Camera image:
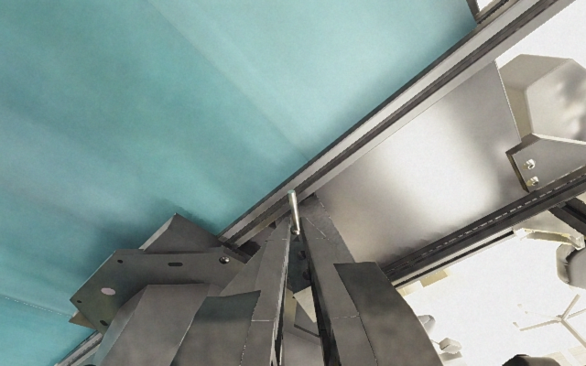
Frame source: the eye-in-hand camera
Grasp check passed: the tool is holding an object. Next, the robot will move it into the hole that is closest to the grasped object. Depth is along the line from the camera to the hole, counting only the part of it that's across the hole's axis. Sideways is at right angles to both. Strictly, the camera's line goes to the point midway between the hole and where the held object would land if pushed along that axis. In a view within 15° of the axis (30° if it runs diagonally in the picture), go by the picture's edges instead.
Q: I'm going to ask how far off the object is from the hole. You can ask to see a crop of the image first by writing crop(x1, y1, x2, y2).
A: crop(250, 190, 350, 290)
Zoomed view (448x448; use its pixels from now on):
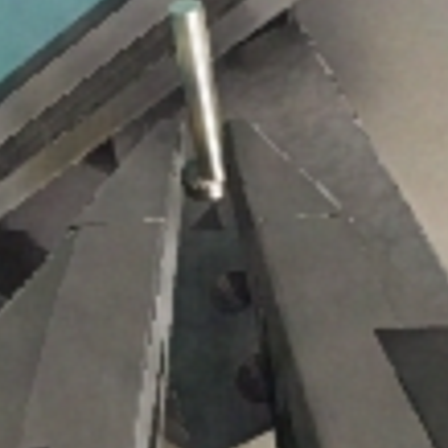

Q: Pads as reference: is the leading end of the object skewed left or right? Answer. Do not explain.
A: right

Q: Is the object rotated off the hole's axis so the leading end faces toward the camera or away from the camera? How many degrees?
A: toward, 3.5°

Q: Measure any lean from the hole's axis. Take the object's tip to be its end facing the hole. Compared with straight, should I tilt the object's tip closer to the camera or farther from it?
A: Farther from the camera.

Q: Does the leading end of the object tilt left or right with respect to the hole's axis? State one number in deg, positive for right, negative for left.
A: -15.5

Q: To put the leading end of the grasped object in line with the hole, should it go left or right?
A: left

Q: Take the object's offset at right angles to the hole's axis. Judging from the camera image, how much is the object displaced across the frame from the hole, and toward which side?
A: 4.3 mm toward the right
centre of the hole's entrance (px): (233, 292)
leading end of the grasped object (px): (207, 186)
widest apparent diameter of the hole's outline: 51 px
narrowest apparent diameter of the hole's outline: 40 px
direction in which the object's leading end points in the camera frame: [0.14, 0.89, 0.44]
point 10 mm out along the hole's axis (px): (208, 251)
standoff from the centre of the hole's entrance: 21.8 mm
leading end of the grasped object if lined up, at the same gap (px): (177, 198)
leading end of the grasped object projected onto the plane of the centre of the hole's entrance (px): (260, 281)
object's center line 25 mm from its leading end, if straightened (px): (133, 54)
